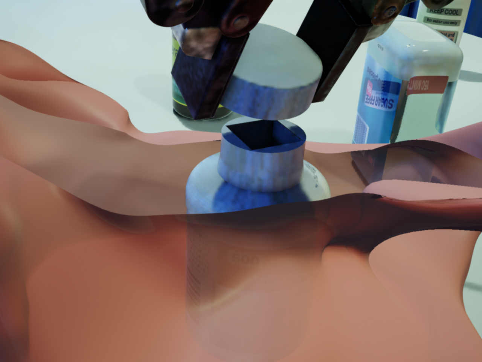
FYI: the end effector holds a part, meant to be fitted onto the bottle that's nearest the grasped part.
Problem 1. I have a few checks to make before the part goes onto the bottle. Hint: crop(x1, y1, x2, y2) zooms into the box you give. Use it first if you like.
crop(140, 10, 350, 220)
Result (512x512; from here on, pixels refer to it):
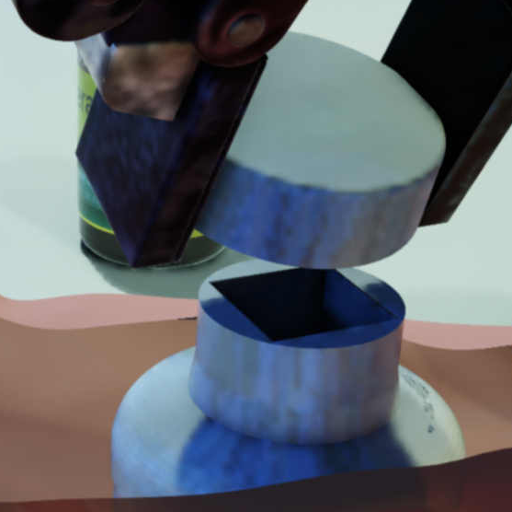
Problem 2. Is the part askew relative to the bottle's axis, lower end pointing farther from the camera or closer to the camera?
Farther
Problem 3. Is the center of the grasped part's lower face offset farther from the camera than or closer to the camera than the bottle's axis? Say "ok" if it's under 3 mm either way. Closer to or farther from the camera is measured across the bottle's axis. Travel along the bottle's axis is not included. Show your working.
Lower end at (284, 178), bottle at (301, 299)
Gap along the axis ≈ 20.7 mm
Pushed straight on, it lands at (273, 312)
Its miss has a component of 15.4 px closer to the camera
Scale that way ≈ 2.97 px/mm
Offset = 15.4 / 2.97 = 5.2 mm
So: Closer
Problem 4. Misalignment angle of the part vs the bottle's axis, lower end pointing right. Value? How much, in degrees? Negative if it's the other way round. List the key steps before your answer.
Lower end at (284, 178)
10 mm back along its center line: (301, 117)
If it were straight, that would be at (289, 108)
The difference has a component of 12.7 px right
At about 7.43 px/mm, that's 12.7 / 7.43 = 1.7 mm
Its upper end leans asin(1.7 / 10) = 10° that way, so its lower end points left
So: -10
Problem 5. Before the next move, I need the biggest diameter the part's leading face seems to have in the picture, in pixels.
284 px
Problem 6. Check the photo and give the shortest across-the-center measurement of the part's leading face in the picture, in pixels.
155 px
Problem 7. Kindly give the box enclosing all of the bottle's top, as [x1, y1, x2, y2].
[198, 256, 405, 348]
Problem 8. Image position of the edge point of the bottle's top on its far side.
(304, 257)
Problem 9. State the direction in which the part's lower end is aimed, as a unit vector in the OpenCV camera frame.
[-0.22, 0.71, 0.67]
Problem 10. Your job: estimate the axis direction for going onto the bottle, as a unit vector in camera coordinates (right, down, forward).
[-0.06, 0.86, 0.51]
